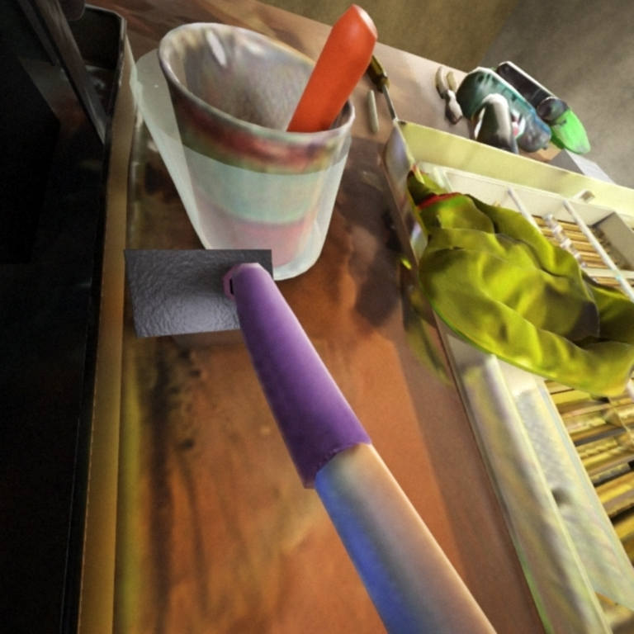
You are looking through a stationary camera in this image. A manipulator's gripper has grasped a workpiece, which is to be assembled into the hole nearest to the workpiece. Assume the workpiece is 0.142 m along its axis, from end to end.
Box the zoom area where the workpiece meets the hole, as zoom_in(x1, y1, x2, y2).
zoom_in(150, 180, 350, 380)
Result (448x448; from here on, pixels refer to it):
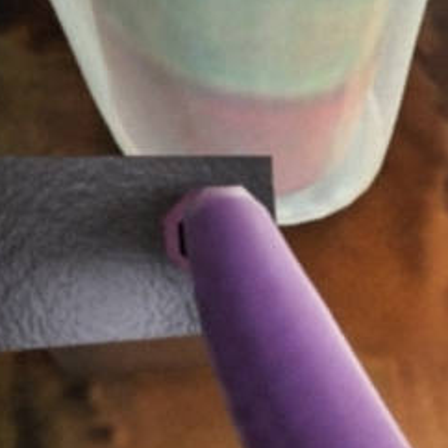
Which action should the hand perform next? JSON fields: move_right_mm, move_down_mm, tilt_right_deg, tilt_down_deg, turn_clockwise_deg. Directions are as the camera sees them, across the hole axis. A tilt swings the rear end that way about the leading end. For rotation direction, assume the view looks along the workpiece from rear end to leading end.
{"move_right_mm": -2.5, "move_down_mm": 1.2, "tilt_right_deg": -7, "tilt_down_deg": -22, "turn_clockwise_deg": 0}
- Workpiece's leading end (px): [226, 226]
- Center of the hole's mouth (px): [209, 234]
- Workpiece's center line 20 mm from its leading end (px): [248, 283]
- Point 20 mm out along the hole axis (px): [201, 230]
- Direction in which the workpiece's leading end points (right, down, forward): [-0.36, -0.47, 0.81]
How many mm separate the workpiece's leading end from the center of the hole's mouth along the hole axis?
Unclear when looking along the axis: about 0 to 5 mm. A look from the side would help.
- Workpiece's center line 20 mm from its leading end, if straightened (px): [223, 218]
